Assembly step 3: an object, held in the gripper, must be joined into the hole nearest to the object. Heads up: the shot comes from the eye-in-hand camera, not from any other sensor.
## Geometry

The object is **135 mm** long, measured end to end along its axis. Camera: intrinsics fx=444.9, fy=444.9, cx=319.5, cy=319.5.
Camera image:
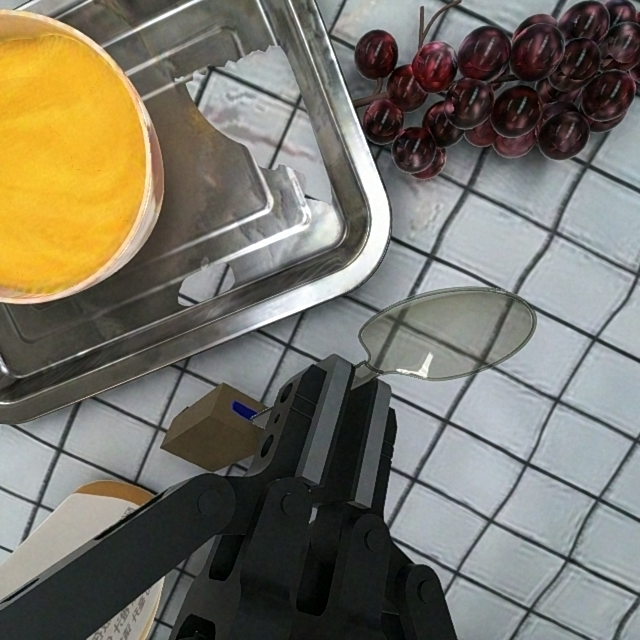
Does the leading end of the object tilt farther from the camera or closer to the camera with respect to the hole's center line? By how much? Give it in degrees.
9.0° farther

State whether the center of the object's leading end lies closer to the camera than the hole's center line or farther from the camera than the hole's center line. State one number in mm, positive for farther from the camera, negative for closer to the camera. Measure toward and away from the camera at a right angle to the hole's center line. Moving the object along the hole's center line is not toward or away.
1.8

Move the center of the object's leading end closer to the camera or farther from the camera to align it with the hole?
closer

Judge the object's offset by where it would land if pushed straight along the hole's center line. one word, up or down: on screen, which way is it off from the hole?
down

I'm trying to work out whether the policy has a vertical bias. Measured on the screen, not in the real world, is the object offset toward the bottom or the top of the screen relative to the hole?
Bottom
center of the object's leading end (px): [257, 425]
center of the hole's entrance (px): [246, 412]
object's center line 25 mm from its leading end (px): [282, 412]

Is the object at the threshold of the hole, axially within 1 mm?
yes
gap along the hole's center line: 0.7 mm
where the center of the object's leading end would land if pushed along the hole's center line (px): [257, 425]
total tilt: 9.0°
